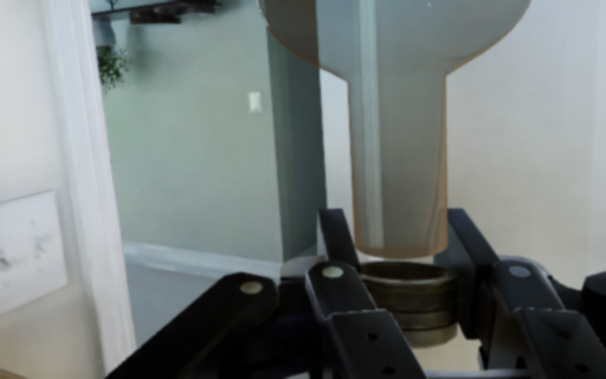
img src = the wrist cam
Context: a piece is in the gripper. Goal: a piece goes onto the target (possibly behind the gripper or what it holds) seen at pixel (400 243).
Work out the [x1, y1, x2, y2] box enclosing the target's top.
[354, 230, 447, 259]

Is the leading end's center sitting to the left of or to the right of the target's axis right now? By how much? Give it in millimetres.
Left, 0.1 mm

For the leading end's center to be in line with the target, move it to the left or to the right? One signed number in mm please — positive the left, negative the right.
-0.1

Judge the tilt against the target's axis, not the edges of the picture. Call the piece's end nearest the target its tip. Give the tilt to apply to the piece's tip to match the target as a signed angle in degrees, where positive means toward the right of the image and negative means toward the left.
-3°

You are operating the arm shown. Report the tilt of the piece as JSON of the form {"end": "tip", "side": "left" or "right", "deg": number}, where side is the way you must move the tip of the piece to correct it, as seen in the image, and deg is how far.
{"end": "tip", "side": "left", "deg": 3}

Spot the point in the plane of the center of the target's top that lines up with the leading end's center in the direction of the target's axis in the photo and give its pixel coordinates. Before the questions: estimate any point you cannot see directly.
(399, 244)

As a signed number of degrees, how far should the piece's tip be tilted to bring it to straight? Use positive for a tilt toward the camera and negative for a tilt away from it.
+9°

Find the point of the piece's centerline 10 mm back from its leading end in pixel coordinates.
(399, 306)

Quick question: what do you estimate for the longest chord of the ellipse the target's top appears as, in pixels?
93 px

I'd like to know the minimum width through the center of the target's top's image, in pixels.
29 px

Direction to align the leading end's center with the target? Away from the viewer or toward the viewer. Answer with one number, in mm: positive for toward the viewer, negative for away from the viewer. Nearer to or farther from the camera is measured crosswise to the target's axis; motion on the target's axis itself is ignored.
-0.7

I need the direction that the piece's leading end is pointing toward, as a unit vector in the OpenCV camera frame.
[0.01, -1.00, -0.07]

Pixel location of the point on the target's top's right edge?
(448, 243)

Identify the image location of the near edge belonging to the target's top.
(400, 259)

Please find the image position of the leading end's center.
(400, 270)

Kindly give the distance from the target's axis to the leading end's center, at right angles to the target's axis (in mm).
0.7 mm
